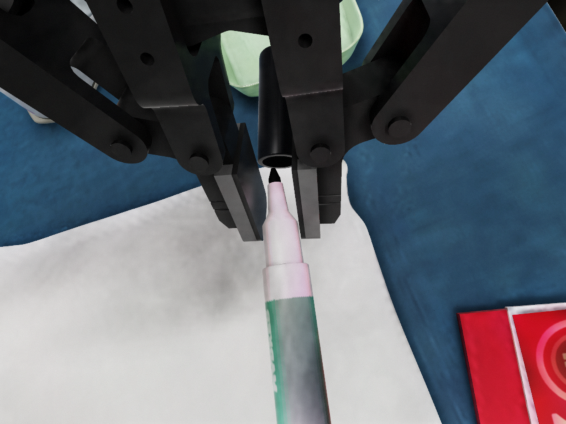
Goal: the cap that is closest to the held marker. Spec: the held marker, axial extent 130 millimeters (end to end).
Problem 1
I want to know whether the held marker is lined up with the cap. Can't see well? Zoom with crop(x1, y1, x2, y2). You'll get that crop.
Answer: crop(190, 120, 330, 260)
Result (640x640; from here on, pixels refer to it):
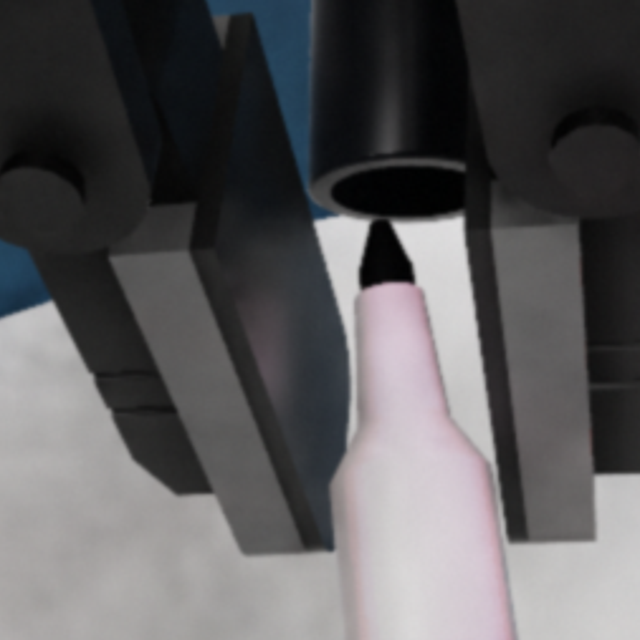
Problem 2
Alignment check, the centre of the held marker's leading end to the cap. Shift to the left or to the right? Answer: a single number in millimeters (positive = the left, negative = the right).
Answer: -2.2
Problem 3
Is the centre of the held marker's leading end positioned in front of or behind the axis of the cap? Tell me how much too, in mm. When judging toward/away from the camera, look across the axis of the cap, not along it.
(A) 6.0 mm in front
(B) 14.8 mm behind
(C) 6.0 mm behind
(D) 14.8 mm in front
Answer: A
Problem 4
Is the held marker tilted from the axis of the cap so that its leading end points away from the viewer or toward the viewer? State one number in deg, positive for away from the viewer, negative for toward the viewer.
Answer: 6.9
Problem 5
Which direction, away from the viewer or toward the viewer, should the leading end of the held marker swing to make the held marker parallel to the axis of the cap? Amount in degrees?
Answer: toward, 6.9°
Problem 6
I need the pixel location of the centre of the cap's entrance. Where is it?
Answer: [408, 192]
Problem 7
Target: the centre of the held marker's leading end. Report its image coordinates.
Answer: [380, 223]
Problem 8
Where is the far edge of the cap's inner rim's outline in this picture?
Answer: [408, 217]
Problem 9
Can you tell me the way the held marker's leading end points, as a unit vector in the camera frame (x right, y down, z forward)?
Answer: [-0.12, -0.94, 0.31]
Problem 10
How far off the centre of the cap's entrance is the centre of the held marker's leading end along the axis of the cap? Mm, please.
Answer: 4.5 mm
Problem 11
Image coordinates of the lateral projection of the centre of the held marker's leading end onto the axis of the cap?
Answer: [409, 247]
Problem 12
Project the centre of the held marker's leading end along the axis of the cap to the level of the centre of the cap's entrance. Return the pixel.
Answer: [379, 166]
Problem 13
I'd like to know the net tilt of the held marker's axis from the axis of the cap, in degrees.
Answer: 8.8°
